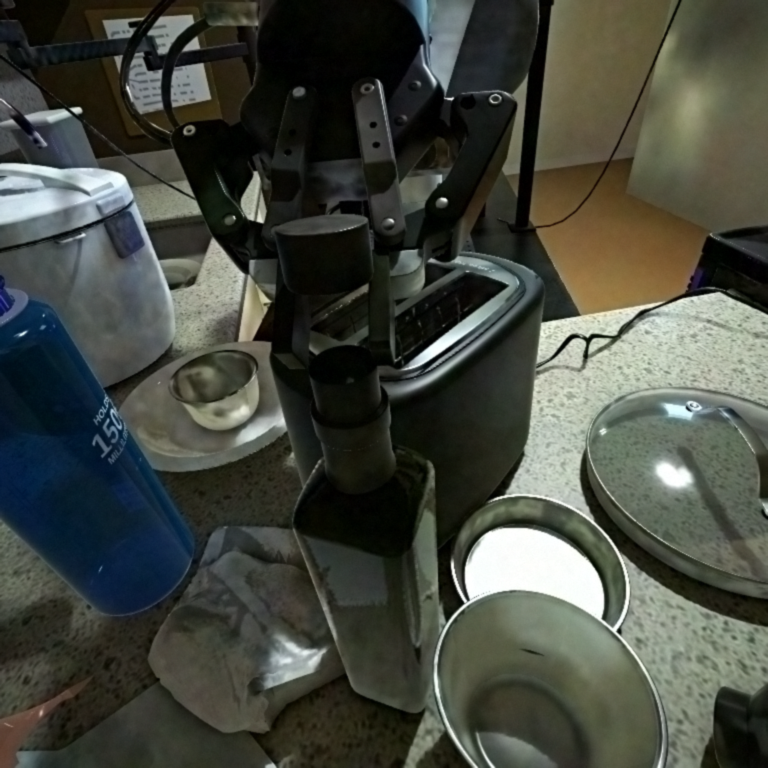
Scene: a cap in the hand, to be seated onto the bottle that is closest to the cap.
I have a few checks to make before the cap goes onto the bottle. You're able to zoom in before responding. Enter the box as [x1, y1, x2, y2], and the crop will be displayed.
[190, 160, 480, 450]
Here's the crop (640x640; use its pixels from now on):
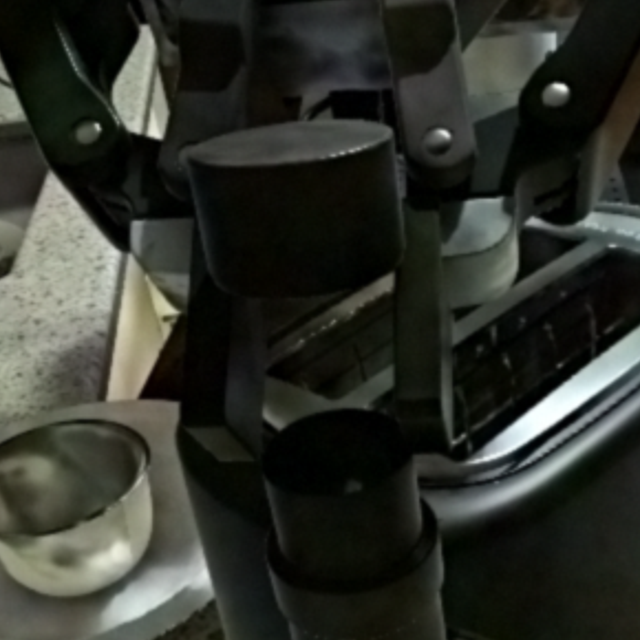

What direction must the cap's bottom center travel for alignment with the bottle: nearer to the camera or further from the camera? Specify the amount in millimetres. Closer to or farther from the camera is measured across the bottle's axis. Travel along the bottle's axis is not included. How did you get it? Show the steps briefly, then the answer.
Bottom at (309, 267), bottle at (335, 448)
Gap along the axis ≈ 26.1 mm
Pushed straight on, it lands at (334, 408)
Its miss has a component of 40.1 px further from the camera
Scale that way ≈ 3.35 px/mm
Offset = 40.1 / 3.35 = 12.0 mm
Final answer: 12.0 mm nearer

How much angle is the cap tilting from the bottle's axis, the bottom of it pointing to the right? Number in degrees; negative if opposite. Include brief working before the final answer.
Bottom at (309, 267)
10 mm back along its center line: (299, 202)
If it were straight, that would be at (298, 205)
The difference has a component of 1.3 px to the right
At about 6.74 px/mm, that's 1.3 / 6.74 = 0.2 mm
Its rear end leans asin(0.2 / 10) = 1° that way, so its bottom points to the left
Final answer: -1

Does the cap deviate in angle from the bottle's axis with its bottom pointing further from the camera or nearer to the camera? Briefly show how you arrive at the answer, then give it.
If it were straight, the cap would be seen about 65° from end-on
It's seen about 73° from end-on
Its rear end leans 73 - 65 = 8° further from the camera, so its bottom points nearer to the camera
Final answer: nearer

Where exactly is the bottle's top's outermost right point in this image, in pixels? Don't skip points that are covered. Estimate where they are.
(411, 435)

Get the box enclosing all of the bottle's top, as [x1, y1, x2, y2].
[259, 406, 412, 496]

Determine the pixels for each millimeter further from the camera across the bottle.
3.5

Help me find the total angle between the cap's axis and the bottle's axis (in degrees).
7

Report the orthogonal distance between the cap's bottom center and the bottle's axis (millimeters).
12.0
